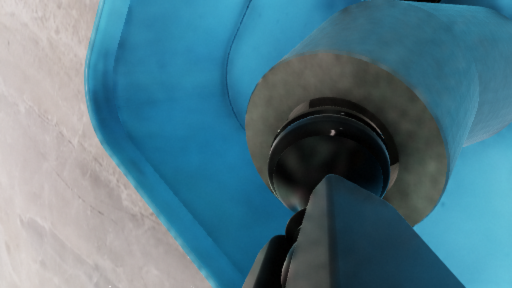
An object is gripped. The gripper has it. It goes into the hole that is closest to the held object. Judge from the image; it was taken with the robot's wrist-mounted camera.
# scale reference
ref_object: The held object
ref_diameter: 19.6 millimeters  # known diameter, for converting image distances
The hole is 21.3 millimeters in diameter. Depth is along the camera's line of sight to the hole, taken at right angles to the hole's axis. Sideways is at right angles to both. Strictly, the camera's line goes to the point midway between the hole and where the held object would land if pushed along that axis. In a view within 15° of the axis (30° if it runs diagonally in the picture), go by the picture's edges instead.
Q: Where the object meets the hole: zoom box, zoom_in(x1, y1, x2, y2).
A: zoom_in(180, 0, 430, 250)
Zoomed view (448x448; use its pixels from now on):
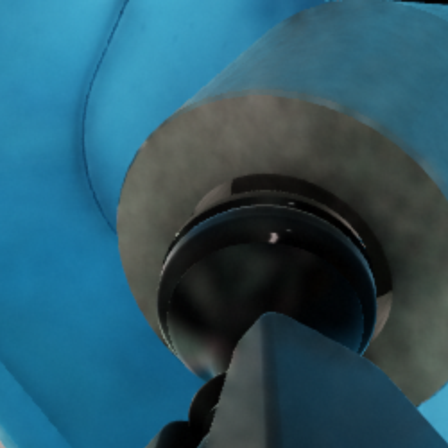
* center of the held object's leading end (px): (267, 277)
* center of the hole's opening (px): (283, 273)
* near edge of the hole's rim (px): (339, 197)
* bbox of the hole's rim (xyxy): [184, 174, 392, 365]
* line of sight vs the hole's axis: 38°
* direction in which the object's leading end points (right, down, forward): [0.14, -0.54, 0.83]
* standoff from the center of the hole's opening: 4 mm
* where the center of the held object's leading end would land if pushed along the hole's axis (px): (280, 259)
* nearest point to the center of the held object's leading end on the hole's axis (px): (269, 292)
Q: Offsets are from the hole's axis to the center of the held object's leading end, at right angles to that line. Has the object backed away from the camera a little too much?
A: No
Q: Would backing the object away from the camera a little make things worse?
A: No
